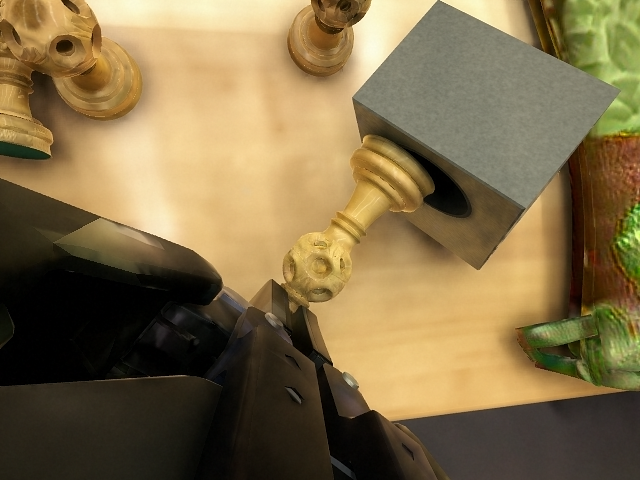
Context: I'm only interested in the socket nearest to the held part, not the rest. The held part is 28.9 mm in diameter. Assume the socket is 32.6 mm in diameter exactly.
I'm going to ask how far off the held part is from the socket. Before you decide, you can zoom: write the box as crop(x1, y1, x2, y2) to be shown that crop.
crop(230, 40, 510, 320)
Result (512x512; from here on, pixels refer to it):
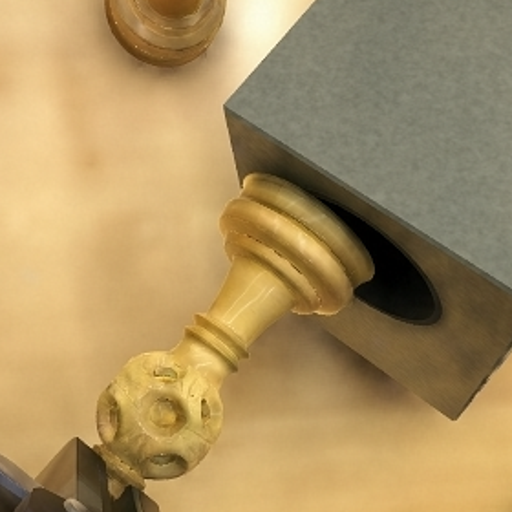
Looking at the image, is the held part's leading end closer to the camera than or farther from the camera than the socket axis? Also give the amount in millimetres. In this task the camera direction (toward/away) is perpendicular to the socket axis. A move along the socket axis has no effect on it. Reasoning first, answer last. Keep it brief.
Leading end at (307, 229), socket at (355, 259)
Gap along the axis ≈ 0.9 mm
Pushed straight in, it lands at (310, 225)
Its miss has a component of 2.5 px farther from the camera
Scale that way ≈ 1.92 px/mm
Offset = 2.5 / 1.92 = 1.3 mm
=> farther, 1.3 mm
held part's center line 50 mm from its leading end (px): (130, 447)
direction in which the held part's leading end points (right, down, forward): [0.63, -0.77, 0.10]
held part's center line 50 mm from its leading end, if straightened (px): (125, 442)
